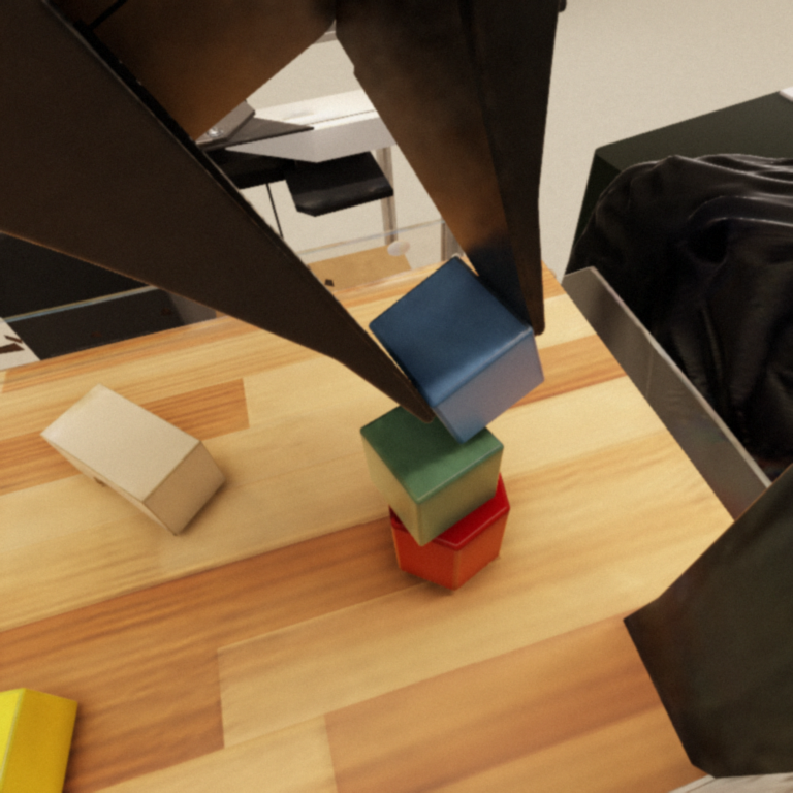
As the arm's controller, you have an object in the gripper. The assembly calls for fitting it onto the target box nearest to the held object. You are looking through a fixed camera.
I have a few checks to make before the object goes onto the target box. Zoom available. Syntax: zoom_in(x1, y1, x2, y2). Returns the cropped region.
zoom_in(330, 270, 650, 590)
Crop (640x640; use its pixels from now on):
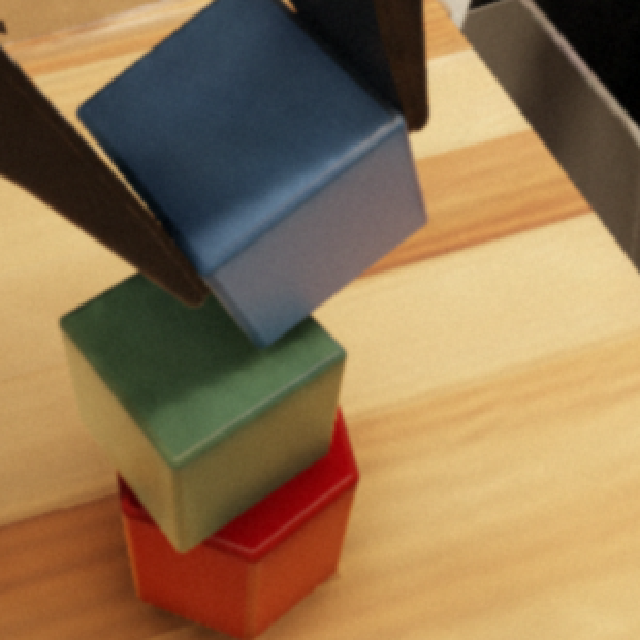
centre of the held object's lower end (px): (280, 212)
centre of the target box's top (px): (199, 333)
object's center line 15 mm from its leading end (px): (253, 162)
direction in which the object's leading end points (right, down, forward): [0.34, 0.39, 0.85]
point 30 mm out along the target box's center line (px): (195, 189)
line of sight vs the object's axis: 28.7 degrees
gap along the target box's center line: 7 mm
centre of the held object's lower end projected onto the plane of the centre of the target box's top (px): (277, 241)
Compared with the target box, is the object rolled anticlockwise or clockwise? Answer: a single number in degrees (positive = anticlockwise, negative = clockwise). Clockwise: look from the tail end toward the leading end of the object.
-4.0
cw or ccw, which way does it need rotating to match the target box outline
ccw
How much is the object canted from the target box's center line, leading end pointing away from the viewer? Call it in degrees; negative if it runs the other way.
+13.8
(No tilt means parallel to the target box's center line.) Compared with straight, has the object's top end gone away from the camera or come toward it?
Toward
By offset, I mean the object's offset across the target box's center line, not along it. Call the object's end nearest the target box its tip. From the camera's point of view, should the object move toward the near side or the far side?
Toward the near side.
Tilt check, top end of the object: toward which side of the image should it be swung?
Right
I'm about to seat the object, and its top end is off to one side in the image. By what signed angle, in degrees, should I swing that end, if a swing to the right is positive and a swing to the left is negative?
15.3°
